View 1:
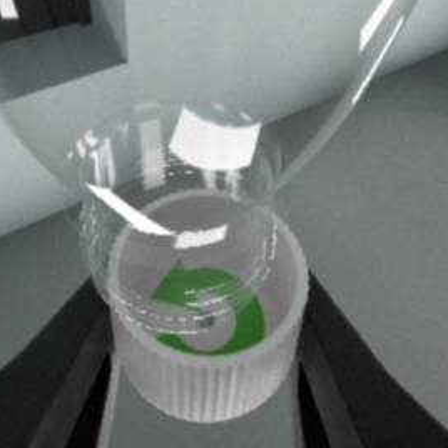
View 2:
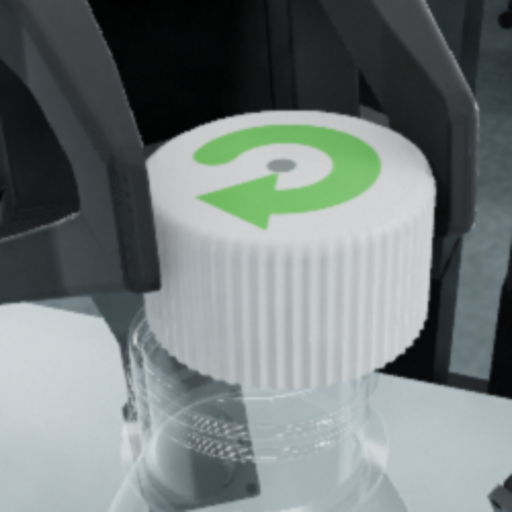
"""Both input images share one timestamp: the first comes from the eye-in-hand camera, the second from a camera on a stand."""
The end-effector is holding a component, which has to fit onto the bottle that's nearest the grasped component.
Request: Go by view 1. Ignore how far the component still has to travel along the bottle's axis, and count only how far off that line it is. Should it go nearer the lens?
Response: No
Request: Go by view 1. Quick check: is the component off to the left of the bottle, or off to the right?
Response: It's off to the right.
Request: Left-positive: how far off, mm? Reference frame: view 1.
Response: -4.5 mm
